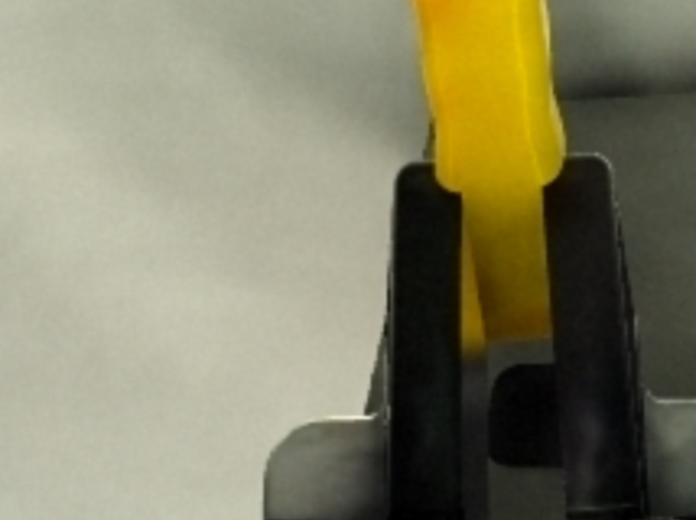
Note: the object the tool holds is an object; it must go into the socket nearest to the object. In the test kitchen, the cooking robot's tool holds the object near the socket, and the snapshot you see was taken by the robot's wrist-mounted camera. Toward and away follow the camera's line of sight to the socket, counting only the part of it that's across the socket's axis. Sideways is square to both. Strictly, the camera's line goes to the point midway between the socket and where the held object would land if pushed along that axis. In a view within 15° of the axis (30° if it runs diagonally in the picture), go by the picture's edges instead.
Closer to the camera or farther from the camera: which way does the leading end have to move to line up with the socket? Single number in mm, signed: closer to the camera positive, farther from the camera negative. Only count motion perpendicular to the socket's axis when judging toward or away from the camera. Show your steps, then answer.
Leading end at x=522, y=313, socket at x=546, y=414
Gap along the axis ≈ 25.1 mm
Pushed straight in, it lands at x=563, y=415
Its miss has a component of 7.6 px closer to the camera
Scale that way ≈ 6.45 px/mm
Offset = 7.6 / 6.45 = 1.2 mm
Answer: -1.2
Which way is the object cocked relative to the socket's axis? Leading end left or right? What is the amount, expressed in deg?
left, 10°
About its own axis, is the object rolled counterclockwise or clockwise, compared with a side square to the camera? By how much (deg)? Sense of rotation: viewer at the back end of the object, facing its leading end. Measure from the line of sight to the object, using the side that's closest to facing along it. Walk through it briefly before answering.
Across its leading end, its midline runs from x=475, y=316 to x=569, y=310
Square to the camera, that would run from x=475, y=319 to x=569, y=307
So it's rolled about 6° clockwise
Answer: clockwise, 6°
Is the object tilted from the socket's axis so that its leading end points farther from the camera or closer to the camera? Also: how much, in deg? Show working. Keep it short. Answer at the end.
If it were straight, the object would be seen about 36° from end-on
It's seen about 46° from end-on
Its back end leans 46 - 36 = 10° farther from the camera, so its leading end points closer to the camera
Answer: closer, 10°
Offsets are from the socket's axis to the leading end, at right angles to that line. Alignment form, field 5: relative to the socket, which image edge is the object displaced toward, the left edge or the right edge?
Right edge
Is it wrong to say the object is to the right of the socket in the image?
No
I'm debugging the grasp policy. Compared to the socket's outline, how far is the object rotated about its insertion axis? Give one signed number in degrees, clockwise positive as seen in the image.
-8°
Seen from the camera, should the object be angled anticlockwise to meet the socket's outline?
No
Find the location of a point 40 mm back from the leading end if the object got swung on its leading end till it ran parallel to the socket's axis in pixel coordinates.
x=424, y=61
